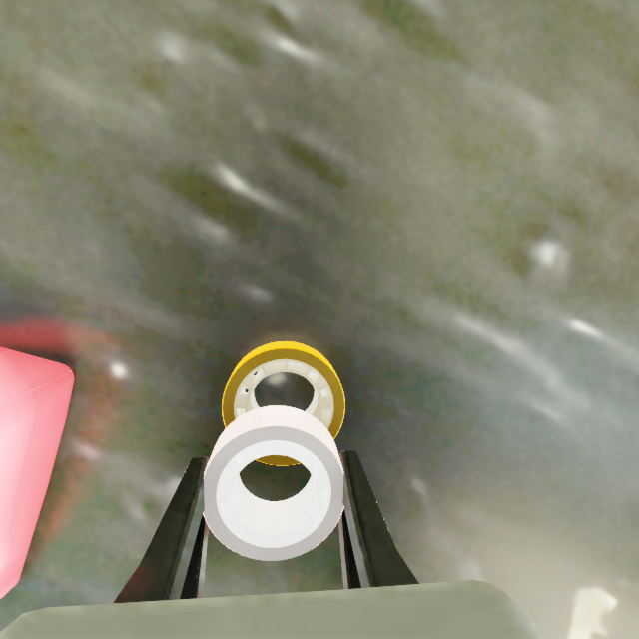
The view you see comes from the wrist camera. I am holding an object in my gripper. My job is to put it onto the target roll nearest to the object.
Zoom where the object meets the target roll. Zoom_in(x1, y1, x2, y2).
zoom_in(70, 249, 460, 639)
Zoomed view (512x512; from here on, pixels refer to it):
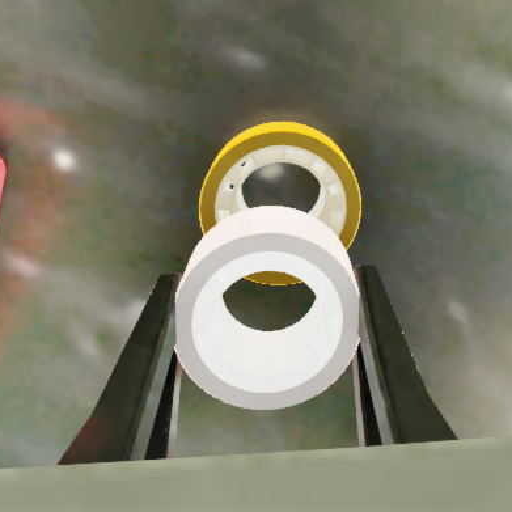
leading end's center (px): (270,286)
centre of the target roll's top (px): (281,209)
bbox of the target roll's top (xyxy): [199, 129, 361, 285]
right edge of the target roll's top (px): (362,209)
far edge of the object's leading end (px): (268,364)
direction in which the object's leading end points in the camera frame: [-0.09, -0.12, 0.99]
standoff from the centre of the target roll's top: 2.3 mm
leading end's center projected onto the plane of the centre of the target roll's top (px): (270,281)
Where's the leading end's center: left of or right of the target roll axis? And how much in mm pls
left, 2.5 mm
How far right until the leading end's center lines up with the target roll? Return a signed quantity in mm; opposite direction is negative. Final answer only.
2.5
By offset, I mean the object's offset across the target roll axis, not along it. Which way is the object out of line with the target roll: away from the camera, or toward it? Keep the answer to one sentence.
It is out of line away from the camera.
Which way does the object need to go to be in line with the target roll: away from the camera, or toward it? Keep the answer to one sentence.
It needs to go toward the camera.
